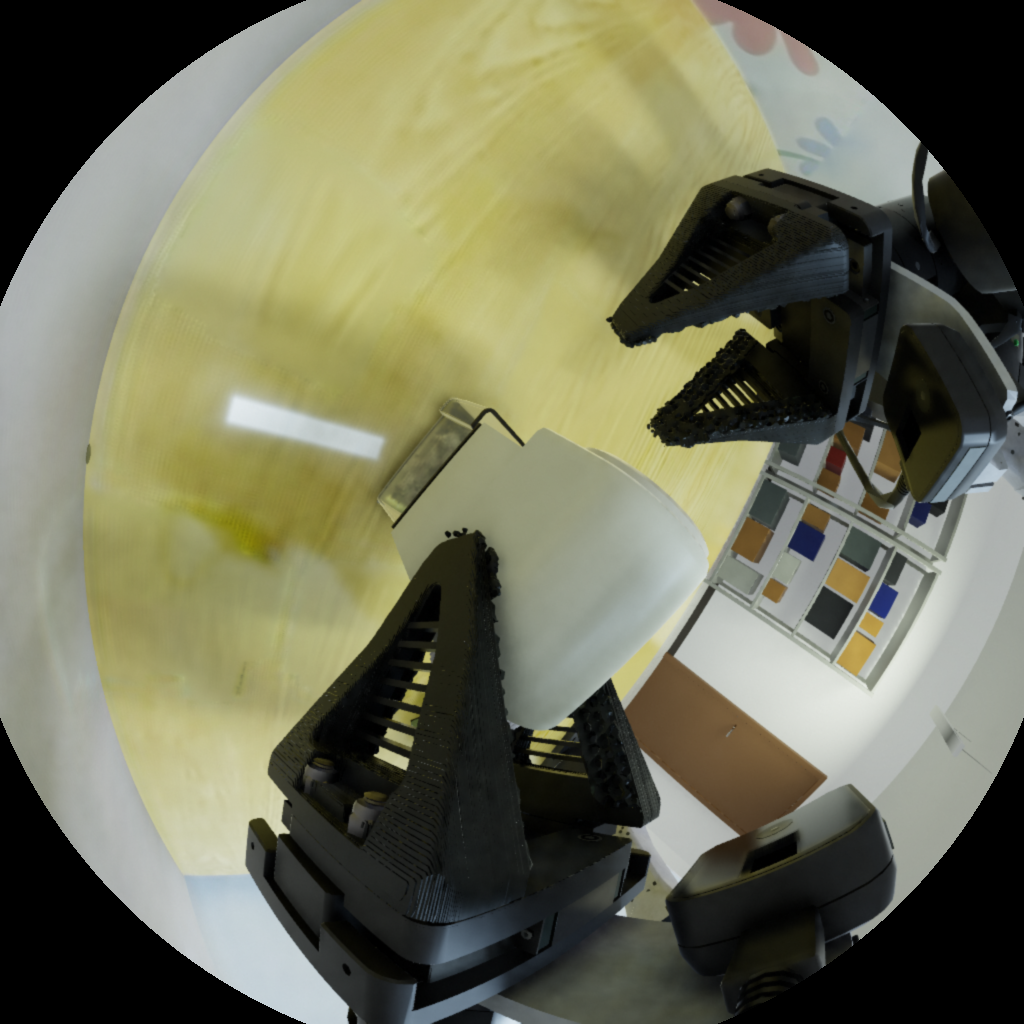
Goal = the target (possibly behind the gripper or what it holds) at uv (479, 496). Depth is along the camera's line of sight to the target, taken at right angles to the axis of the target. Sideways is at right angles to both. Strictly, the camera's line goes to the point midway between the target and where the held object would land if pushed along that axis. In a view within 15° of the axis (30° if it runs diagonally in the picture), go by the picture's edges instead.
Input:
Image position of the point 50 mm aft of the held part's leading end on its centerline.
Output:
[551, 592]
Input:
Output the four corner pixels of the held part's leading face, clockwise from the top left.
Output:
[481, 420], [558, 494], [480, 581], [389, 529]
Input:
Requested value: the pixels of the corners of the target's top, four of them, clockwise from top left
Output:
[490, 403], [551, 472], [470, 573], [390, 526]
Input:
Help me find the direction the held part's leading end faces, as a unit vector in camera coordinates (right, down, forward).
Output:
[-0.45, -0.45, 0.77]
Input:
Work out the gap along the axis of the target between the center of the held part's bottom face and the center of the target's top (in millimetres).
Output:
8.8 mm
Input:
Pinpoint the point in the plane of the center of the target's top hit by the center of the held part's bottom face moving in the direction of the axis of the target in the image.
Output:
[468, 500]
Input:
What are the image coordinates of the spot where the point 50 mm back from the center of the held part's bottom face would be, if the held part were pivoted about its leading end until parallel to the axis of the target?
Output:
[570, 585]
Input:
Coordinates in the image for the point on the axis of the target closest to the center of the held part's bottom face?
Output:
[491, 506]
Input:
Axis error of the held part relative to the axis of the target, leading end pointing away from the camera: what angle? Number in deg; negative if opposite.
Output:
6
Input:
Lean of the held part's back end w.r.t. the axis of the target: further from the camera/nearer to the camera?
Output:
nearer
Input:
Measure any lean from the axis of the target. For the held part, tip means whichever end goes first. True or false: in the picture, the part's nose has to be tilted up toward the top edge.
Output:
False
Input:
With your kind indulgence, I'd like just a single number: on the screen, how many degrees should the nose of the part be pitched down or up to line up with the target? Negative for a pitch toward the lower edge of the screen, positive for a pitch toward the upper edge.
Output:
-5°
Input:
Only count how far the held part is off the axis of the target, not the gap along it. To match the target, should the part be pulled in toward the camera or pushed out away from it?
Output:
Pushed out
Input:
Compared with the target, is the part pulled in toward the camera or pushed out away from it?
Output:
Pulled in
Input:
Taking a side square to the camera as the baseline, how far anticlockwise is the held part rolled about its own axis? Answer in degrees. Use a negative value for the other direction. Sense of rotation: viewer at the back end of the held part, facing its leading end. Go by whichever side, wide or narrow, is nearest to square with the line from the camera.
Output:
10
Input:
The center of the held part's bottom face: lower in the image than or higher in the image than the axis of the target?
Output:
lower
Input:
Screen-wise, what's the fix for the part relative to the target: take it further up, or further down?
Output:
Take it further up on the screen.
